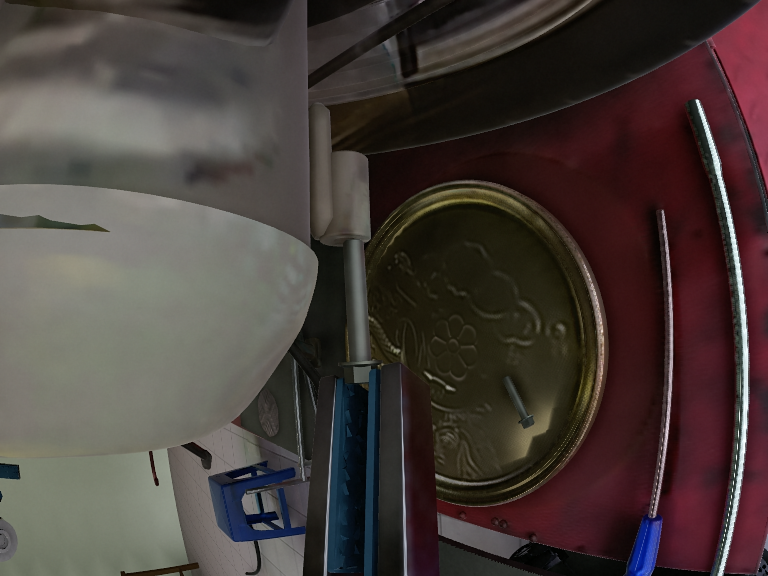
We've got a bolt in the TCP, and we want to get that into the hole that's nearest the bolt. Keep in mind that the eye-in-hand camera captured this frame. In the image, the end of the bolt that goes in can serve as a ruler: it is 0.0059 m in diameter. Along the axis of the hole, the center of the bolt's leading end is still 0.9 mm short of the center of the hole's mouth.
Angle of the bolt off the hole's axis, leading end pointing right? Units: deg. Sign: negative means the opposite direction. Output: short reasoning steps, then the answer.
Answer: Leading end at (353, 241)
30 mm back along its center line: (359, 346)
If it were straight, that would be at (358, 347)
The difference has a component of 0.9 px right
At about 3.65 px/mm, that's 0.9 / 3.65 = 0.2 mm
Its rear end leans asin(0.2 / 30) = 0° that way
So: 0
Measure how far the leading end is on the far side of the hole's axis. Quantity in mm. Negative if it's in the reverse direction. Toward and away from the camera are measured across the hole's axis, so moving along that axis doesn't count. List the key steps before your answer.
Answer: Leading end at (353, 241), hole at (345, 240)
Gap along the axis ≈ 0.9 mm
Pushed straight in, it lands at (353, 238)
Its miss has a component of 2.4 px toward the camera
Scale that way ≈ 0.86 px/mm
Offset = 2.4 / 0.86 = 2.8 mm
So: -2.8
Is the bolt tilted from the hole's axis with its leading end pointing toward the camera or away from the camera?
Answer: away
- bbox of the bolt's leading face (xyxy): [342, 237, 363, 244]
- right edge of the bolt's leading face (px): (363, 240)
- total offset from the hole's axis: 3.7 mm
